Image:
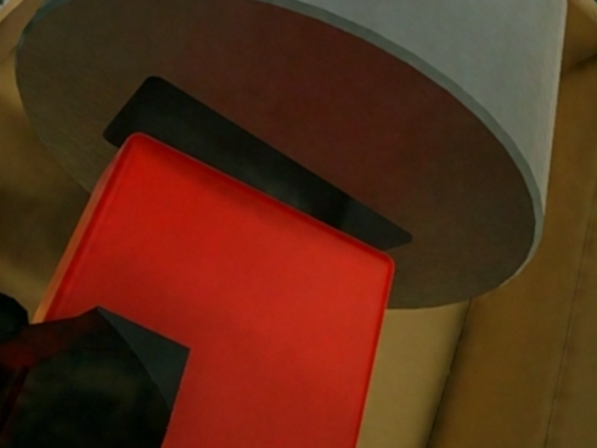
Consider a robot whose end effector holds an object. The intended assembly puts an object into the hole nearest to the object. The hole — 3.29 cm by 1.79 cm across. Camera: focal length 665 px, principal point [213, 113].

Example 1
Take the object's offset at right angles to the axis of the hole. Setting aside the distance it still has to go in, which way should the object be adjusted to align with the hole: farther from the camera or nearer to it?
Farther
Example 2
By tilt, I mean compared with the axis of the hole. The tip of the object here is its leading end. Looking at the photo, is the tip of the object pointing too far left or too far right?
It's pointing too far left.
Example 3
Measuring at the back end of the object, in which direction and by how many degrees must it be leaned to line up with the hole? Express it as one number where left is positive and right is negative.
+2°
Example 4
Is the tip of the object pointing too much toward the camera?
Yes
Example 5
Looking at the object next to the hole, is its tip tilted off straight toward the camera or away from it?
Its tip is tilted off toward the camera.
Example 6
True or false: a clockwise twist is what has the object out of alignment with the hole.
False
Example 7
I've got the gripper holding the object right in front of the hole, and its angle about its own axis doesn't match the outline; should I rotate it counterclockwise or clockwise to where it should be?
Rotate it 4° clockwise.
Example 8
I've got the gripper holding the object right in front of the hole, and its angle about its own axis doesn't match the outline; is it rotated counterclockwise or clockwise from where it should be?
It's rotated 4° counterclockwise from where it should be.
